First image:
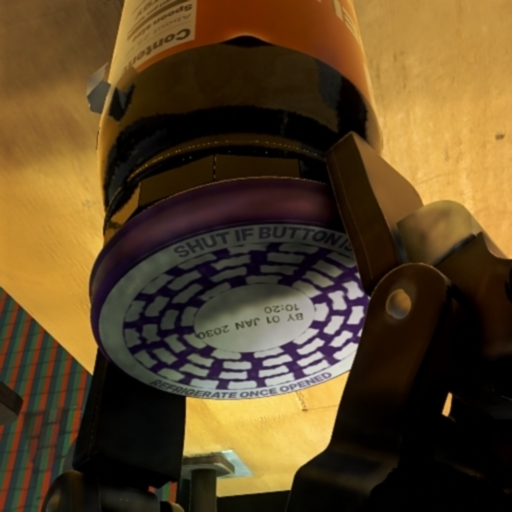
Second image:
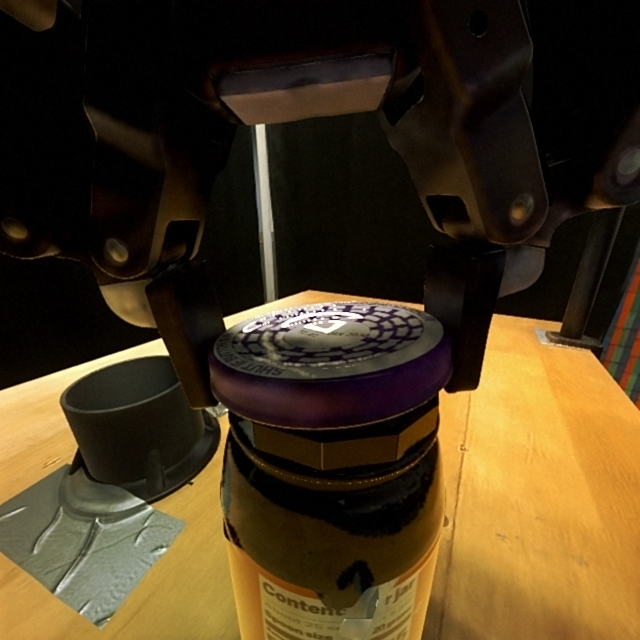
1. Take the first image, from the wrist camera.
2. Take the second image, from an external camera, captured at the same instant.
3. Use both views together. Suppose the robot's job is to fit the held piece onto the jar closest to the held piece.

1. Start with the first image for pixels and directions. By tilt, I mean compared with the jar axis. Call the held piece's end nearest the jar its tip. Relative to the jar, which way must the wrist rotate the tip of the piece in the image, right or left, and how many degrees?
Right, 5 degrees
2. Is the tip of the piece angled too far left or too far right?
Too far left
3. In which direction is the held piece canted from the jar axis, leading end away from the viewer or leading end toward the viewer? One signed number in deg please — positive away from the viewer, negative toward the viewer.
2
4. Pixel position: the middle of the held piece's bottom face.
(250, 291)
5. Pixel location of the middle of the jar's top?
(242, 279)
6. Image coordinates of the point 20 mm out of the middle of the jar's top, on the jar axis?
(243, 362)
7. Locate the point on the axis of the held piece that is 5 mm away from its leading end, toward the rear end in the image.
(253, 311)
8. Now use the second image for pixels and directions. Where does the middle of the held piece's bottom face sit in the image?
(328, 355)
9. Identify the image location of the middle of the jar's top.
(332, 367)
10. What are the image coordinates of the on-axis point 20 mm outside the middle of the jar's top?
(333, 302)
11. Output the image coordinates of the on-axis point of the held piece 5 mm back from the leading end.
(327, 339)
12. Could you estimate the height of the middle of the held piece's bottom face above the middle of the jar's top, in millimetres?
3.3 mm
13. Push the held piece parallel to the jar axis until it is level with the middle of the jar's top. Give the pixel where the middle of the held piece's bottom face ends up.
(328, 365)
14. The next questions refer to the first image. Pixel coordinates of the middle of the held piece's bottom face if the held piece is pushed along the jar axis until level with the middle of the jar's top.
(250, 279)
